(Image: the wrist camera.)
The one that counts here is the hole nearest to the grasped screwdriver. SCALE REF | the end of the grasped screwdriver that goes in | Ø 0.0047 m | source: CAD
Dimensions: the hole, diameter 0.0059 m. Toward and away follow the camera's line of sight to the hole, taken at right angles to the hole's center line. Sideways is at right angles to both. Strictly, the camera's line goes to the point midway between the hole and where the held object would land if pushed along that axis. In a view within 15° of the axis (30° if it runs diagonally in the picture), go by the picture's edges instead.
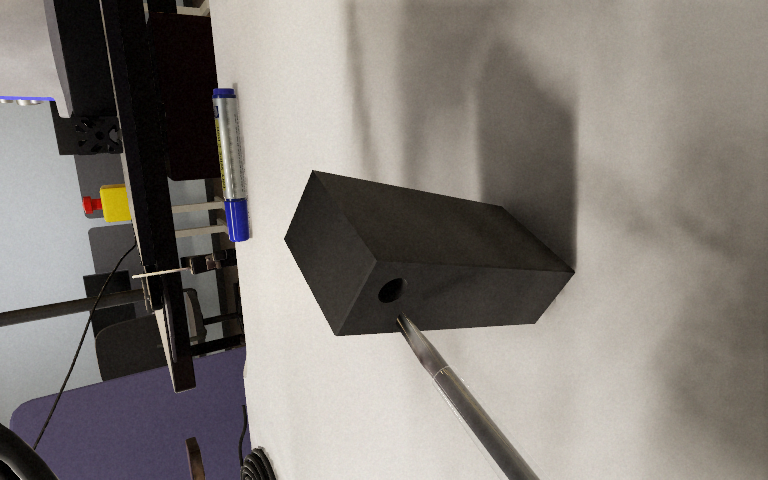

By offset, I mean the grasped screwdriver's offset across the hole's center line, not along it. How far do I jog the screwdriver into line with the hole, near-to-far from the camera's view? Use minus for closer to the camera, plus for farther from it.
-4.9 mm

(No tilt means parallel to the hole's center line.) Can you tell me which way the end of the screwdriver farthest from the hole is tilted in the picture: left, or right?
Right
